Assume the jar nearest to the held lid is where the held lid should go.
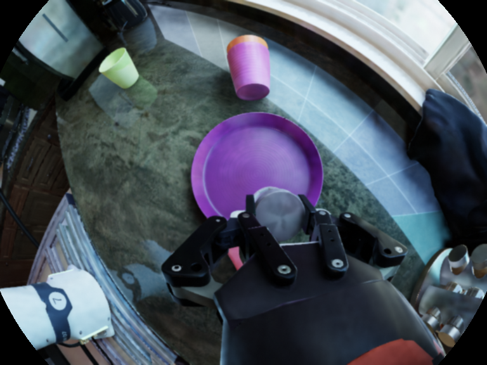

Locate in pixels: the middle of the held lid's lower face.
(277,212)
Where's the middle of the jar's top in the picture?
(271,206)
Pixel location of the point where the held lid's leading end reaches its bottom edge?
(276,235)
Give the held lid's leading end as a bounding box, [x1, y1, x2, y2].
[252, 188, 300, 235]
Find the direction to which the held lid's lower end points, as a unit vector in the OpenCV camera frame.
[0.00, -0.09, 1.00]
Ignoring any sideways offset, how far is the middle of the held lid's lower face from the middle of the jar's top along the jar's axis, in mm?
Can't tell exactly when looking along the axis: probably 0 to 17 mm. A side view would help.
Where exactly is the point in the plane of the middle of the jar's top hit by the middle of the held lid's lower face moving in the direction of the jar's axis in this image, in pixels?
(276,213)
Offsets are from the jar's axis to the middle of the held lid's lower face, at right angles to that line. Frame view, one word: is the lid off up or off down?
down
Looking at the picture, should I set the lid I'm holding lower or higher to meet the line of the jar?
higher
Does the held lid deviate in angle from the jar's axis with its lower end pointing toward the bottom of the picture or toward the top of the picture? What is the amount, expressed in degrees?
Up, 17°
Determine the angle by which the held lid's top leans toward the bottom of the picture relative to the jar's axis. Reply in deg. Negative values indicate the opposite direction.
17
